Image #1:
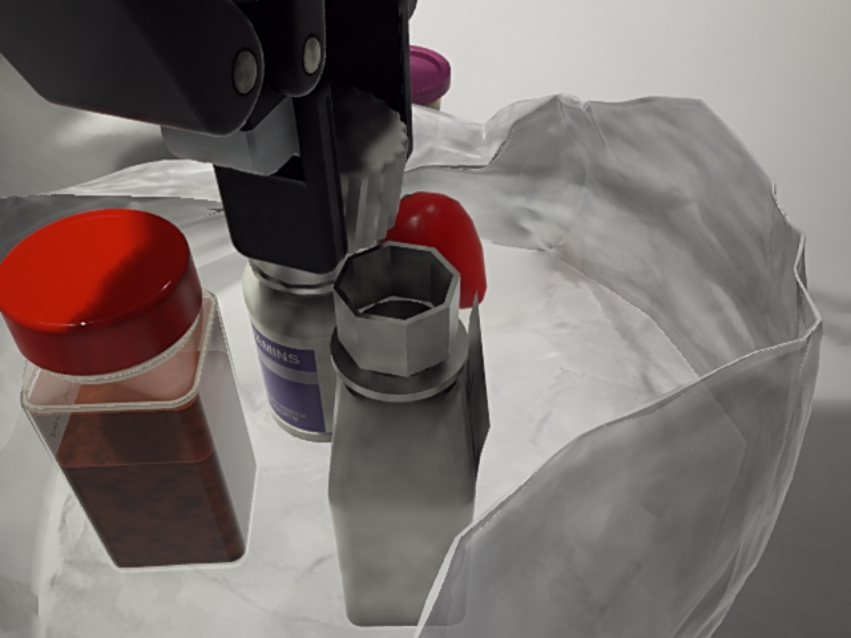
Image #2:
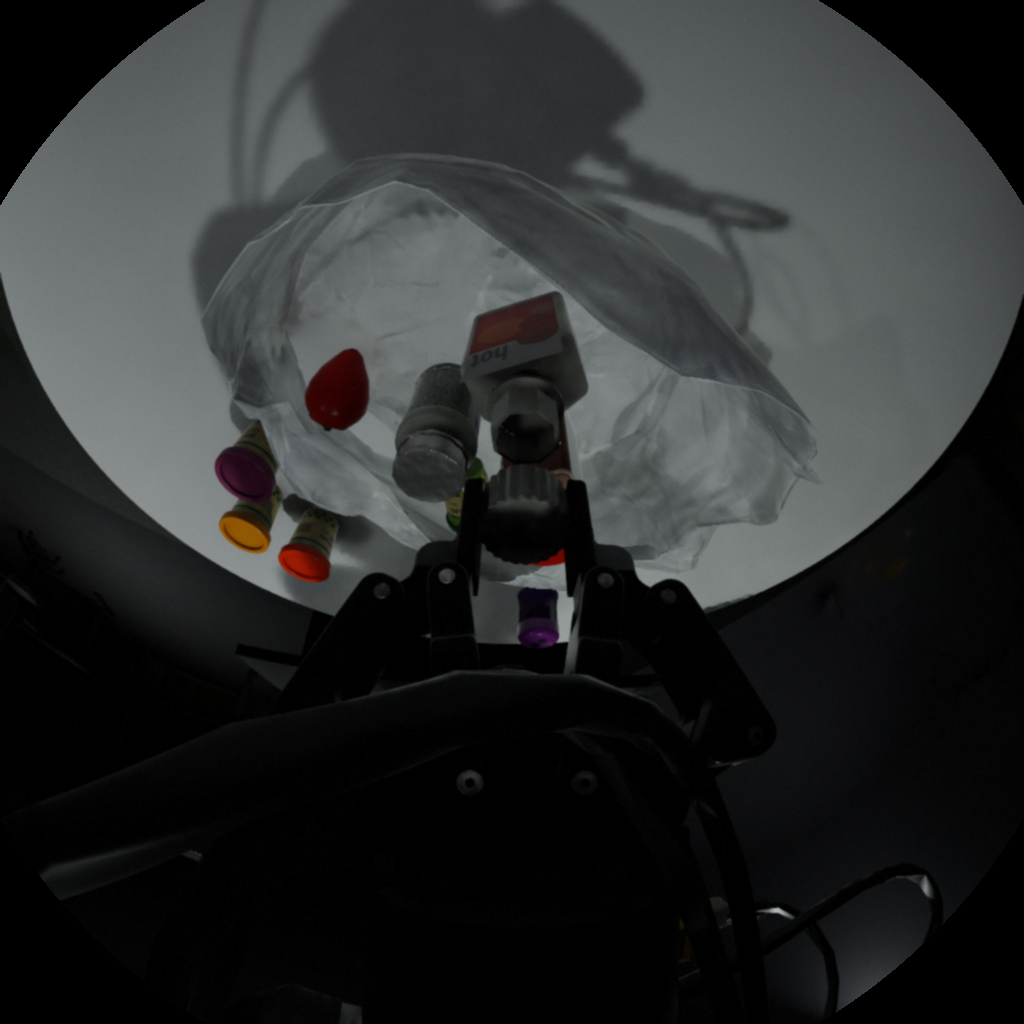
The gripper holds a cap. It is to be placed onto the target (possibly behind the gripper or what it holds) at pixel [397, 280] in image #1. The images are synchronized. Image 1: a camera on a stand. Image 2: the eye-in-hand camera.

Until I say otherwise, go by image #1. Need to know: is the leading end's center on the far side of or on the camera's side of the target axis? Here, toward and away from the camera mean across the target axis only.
Far side
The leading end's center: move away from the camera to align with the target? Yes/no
No
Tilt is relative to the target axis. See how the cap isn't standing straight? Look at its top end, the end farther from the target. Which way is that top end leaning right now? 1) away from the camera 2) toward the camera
2
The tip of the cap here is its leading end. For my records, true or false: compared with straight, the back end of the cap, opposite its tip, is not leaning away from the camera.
True
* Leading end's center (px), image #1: [318, 202]
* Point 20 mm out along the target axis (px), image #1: [395, 204]
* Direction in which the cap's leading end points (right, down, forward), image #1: [-0.16, 0.67, 0.73]
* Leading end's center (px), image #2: [524, 500]
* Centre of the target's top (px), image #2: [525, 438]
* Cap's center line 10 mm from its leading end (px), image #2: [524, 517]
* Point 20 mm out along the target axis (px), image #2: [525, 473]
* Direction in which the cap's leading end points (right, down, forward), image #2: [0.02, -0.62, 0.79]
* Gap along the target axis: 16.6 mm
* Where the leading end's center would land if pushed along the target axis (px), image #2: [524, 471]
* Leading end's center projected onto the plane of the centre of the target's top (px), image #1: [325, 263]
